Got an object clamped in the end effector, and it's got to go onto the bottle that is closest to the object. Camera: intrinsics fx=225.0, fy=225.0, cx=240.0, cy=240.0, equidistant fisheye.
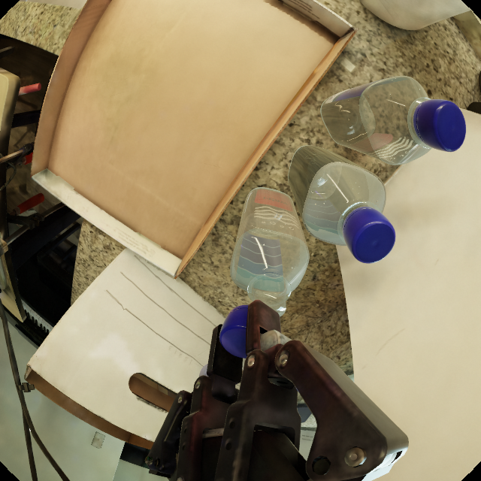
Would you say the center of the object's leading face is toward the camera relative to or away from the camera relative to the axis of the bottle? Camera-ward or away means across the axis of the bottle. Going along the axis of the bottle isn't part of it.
Away
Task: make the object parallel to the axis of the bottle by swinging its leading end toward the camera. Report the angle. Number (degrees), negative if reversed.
10
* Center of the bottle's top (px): (269, 309)
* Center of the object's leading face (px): (249, 321)
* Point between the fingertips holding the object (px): (244, 320)
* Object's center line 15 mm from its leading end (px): (244, 336)
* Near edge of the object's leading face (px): (249, 304)
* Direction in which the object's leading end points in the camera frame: [0.22, -0.34, 0.91]
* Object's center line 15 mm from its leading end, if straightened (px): (247, 339)
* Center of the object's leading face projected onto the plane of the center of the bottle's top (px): (250, 310)
